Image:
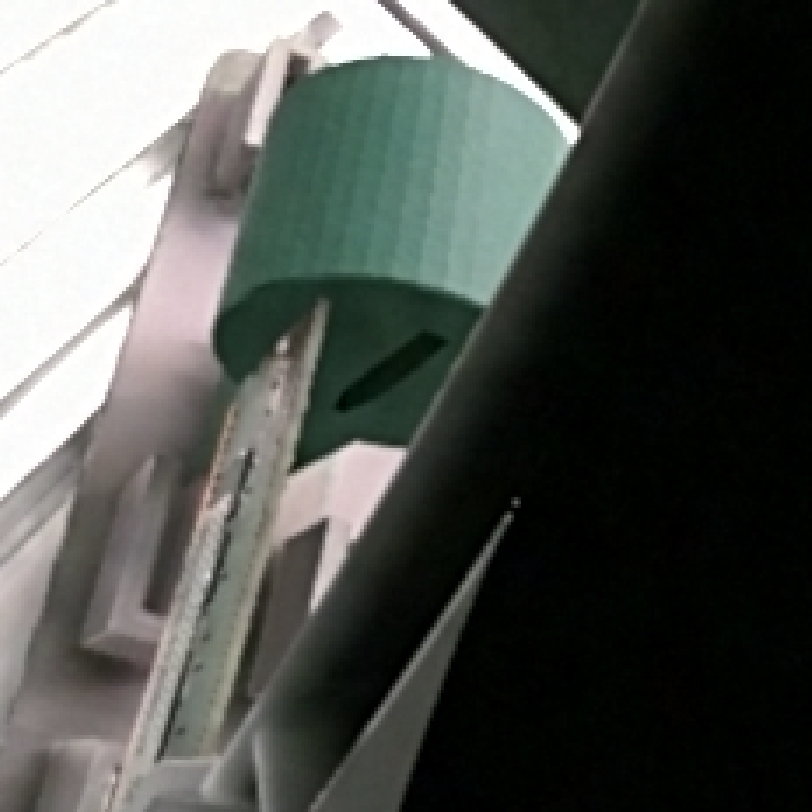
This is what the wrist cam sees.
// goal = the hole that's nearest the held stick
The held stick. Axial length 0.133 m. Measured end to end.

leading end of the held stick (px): (278, 349)
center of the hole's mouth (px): (384, 376)
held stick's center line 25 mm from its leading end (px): (236, 503)
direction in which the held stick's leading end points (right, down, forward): [0.27, -0.81, 0.52]
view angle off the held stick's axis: 57 degrees
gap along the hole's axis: 2.4 mm
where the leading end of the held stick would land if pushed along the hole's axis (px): (282, 335)
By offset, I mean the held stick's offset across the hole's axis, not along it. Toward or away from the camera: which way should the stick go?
Away from the camera
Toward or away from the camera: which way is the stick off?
Toward the camera
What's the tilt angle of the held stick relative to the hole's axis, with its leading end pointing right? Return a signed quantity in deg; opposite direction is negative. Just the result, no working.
1
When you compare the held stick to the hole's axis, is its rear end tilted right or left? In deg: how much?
1 degree left
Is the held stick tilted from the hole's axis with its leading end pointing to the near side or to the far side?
far side
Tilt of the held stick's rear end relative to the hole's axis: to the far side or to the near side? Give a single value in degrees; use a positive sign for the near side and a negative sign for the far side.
6
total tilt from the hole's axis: 6 degrees
